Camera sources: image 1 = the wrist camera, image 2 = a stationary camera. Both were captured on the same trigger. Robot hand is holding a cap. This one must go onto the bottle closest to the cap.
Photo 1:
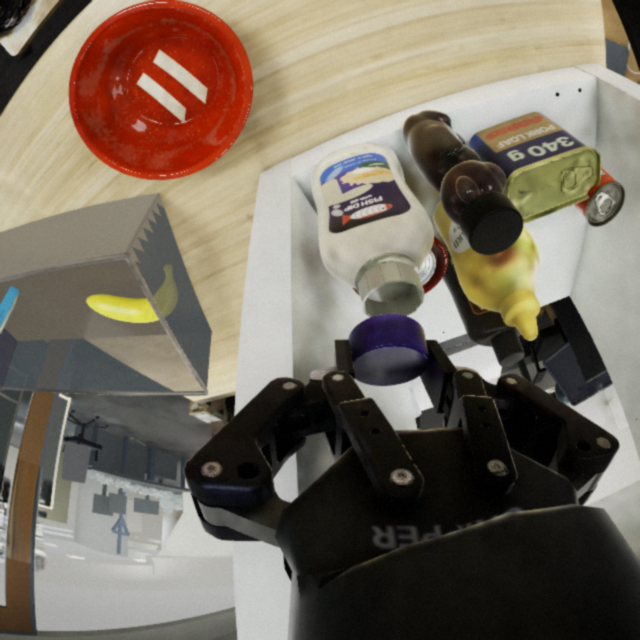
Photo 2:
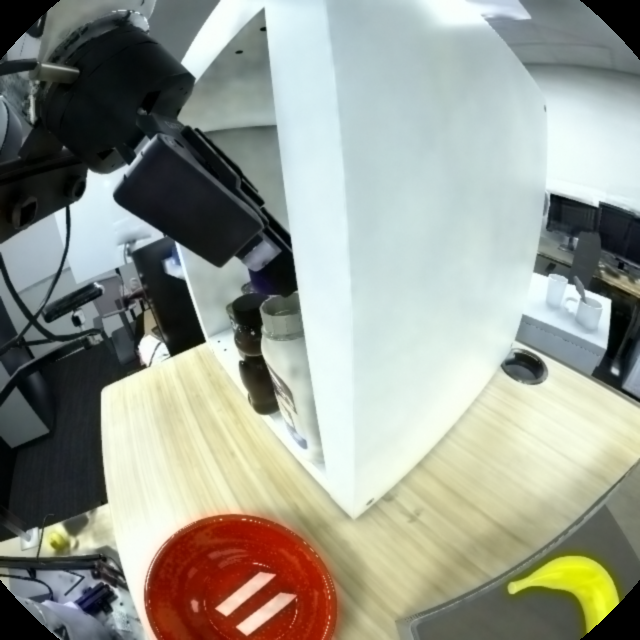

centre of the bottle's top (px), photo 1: (393, 302)
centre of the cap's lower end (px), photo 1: (385, 338)
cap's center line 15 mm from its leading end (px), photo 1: (388, 363)
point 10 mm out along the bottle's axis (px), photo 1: (397, 316)
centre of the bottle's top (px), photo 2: (284, 304)
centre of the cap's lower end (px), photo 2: (283, 279)
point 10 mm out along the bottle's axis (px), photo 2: (282, 291)
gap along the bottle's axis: 22.5 mm
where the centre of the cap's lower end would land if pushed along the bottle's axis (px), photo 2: (288, 309)
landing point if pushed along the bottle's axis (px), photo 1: (378, 304)
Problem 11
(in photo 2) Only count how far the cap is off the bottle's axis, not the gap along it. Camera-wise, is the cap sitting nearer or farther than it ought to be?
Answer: nearer
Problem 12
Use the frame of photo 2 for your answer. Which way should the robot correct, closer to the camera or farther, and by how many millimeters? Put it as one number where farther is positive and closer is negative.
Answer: +8.6 mm
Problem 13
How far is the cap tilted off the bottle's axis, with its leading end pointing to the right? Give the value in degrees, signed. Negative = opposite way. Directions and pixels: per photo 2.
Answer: 2
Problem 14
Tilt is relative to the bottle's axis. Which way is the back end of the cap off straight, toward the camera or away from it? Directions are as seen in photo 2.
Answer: Toward the camera, by 6°.
